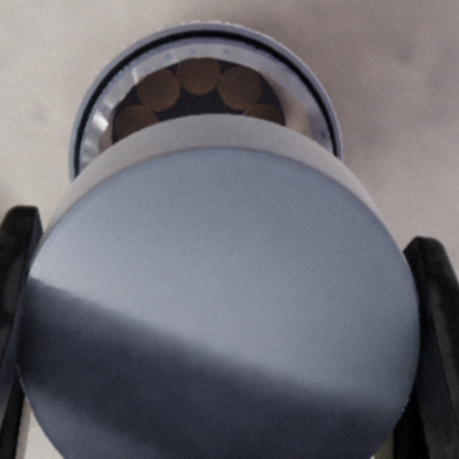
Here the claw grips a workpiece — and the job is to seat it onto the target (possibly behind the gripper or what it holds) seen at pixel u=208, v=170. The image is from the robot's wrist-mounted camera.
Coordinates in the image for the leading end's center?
[216, 288]
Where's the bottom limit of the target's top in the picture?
[208, 297]
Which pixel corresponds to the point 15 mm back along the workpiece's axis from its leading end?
[218, 335]
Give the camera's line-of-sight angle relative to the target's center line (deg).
5 degrees
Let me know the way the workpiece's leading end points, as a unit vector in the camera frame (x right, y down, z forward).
[-0.01, -0.22, 0.98]
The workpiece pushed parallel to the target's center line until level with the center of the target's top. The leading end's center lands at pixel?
[211, 259]
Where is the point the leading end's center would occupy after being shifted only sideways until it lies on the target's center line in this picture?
[212, 184]
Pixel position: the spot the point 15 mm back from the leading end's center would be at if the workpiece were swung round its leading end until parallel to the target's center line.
[219, 315]
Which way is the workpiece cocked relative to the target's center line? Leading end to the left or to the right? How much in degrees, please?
Right, 1 degree
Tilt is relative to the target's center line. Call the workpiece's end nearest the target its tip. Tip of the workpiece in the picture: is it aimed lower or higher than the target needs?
higher
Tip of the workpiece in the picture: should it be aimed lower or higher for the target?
lower
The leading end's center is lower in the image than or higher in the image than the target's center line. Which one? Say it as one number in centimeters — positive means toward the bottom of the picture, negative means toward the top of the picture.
1.43
